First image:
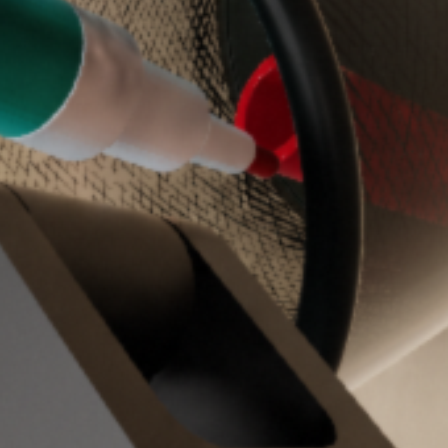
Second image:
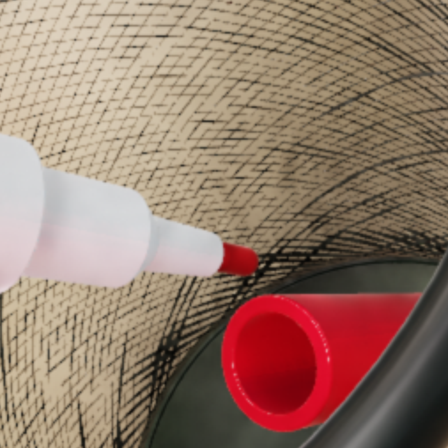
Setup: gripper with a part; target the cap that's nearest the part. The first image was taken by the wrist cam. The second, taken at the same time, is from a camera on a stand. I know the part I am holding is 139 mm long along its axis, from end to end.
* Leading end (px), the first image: [273, 167]
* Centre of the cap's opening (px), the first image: [275, 106]
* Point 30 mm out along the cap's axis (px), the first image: [99, 33]
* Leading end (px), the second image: [253, 263]
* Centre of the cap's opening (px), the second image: [272, 362]
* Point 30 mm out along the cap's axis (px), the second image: [87, 387]
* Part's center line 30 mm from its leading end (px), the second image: [41, 222]
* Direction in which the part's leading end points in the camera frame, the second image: [0.84, 0.17, 0.51]
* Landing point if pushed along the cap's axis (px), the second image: [276, 262]
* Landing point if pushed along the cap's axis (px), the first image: [297, 176]
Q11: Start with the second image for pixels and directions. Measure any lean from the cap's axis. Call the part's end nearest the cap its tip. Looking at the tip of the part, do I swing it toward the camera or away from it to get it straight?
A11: Away
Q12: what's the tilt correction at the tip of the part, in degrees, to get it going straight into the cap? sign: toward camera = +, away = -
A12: -6°
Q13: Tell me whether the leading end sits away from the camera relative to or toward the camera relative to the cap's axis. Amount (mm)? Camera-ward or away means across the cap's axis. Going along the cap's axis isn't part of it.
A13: Toward, 2 mm
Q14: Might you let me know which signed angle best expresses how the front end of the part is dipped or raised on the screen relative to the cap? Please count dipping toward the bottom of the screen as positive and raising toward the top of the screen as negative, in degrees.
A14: +10°
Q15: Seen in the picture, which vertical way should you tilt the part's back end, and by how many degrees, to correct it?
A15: Down, 10°
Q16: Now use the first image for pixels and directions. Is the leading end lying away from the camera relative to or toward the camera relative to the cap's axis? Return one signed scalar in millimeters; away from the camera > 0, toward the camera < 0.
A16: -10
